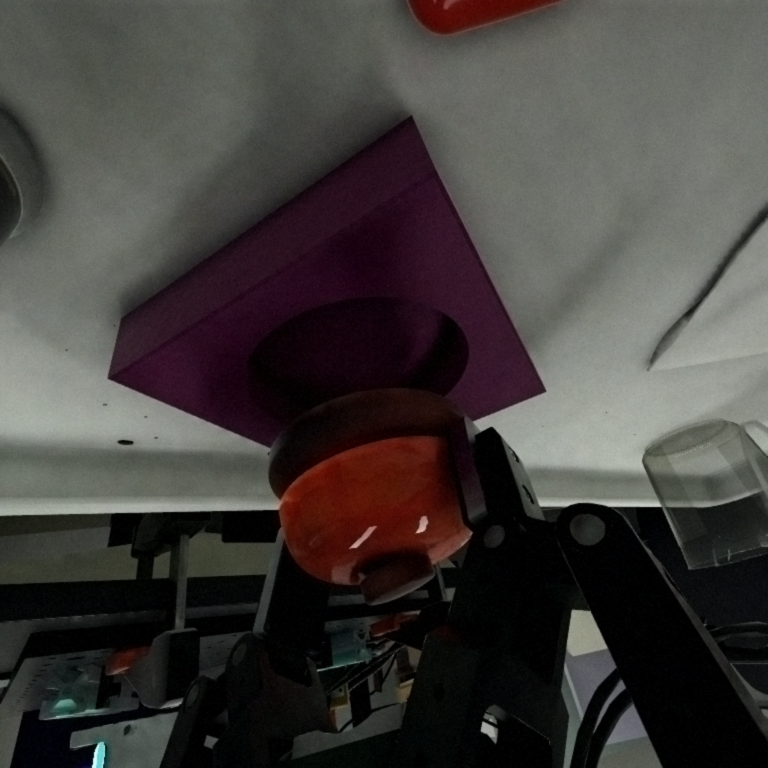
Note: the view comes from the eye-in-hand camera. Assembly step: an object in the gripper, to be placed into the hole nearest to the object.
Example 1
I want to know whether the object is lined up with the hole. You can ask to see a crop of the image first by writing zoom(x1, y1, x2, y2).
zoom(110, 190, 580, 660)
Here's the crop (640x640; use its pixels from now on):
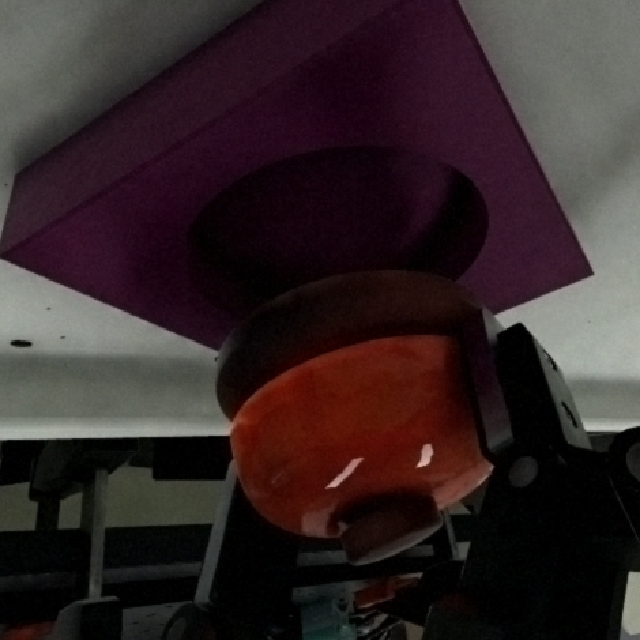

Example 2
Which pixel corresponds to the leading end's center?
(357,360)

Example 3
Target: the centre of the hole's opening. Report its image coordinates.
(341,256)

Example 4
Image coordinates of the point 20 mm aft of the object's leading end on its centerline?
(372,431)

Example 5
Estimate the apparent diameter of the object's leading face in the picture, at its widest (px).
280

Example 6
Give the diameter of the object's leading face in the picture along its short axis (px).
150

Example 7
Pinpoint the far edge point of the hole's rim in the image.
(353,326)

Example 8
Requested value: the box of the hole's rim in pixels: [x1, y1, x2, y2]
[183, 146, 487, 330]

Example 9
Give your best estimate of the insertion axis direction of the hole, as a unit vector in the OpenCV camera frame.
[-0.17, -0.82, 0.55]

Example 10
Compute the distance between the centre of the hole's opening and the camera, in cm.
14.5 cm

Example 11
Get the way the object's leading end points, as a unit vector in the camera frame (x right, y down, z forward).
[-0.19, -0.74, 0.65]

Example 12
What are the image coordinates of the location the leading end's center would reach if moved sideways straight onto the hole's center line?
(353,323)

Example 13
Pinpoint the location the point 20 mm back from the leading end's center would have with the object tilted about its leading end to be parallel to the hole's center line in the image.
(370,435)

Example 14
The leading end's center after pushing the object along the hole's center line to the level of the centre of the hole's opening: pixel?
(347,298)

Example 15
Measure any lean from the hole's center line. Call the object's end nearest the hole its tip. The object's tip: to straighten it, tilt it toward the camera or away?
Toward, by 7.1°.

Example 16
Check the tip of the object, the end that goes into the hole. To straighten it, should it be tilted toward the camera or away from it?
Toward the camera

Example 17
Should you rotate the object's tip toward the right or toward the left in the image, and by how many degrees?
Toward the right, 1.5°

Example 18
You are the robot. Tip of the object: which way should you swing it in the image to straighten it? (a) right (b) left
a

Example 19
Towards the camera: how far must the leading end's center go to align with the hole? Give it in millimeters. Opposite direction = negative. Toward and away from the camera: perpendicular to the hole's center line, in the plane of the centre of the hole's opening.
20.4

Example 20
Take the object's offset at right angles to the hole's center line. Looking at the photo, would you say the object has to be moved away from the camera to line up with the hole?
No
